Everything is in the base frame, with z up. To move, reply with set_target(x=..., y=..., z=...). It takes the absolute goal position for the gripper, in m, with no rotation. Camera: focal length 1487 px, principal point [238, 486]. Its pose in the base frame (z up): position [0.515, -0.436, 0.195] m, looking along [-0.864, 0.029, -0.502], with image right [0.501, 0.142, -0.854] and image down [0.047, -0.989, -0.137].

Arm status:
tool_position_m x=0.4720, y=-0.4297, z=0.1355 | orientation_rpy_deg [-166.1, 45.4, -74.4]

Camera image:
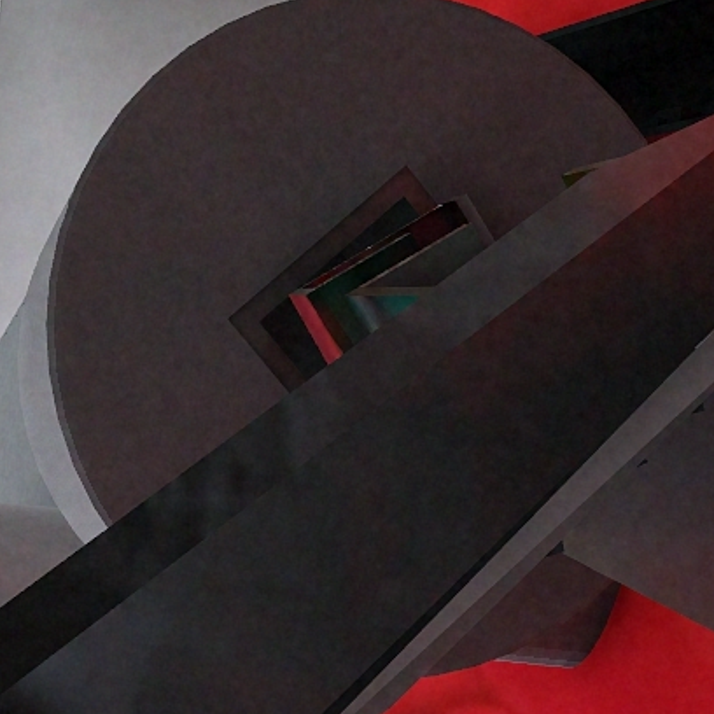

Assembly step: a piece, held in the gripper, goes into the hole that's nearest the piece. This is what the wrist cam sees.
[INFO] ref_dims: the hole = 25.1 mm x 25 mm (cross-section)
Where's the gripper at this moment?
x=0.4720, y=-0.4297, z=0.1355
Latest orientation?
[-166.1, 45.4, -74.4]
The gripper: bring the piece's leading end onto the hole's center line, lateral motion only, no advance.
set_target(x=0.4715, y=-0.4302, z=0.1370)
